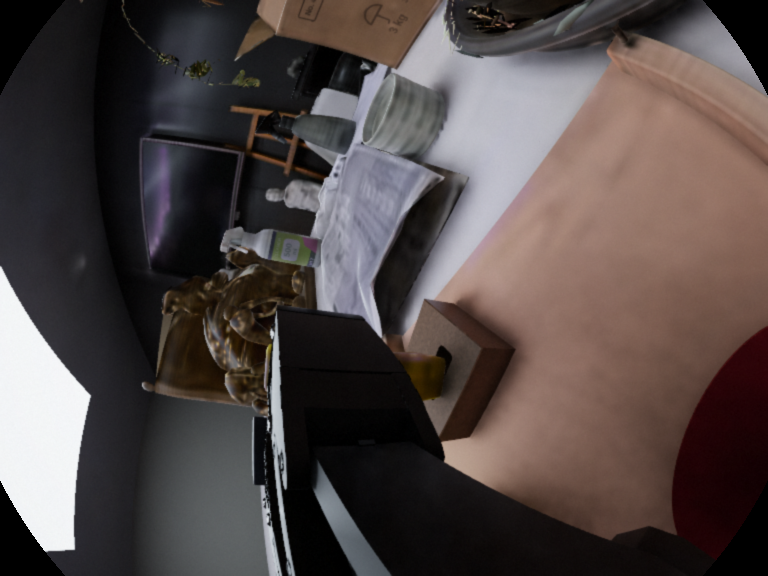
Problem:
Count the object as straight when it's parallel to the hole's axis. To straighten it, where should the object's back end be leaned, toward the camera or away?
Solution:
It should be leaned toward the camera.
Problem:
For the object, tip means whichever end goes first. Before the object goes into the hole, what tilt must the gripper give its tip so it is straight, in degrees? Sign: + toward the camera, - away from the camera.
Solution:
-3°
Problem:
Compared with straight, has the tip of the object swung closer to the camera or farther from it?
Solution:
closer
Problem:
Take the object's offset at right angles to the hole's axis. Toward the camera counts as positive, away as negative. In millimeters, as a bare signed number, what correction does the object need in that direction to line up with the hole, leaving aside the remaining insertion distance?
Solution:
-4.7
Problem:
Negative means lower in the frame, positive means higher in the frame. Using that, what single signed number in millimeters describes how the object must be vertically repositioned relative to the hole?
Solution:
+2.3 mm
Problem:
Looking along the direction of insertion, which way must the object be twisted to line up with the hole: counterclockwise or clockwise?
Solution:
clockwise
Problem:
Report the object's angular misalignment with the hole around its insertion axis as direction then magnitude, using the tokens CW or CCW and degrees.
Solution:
CCW 22
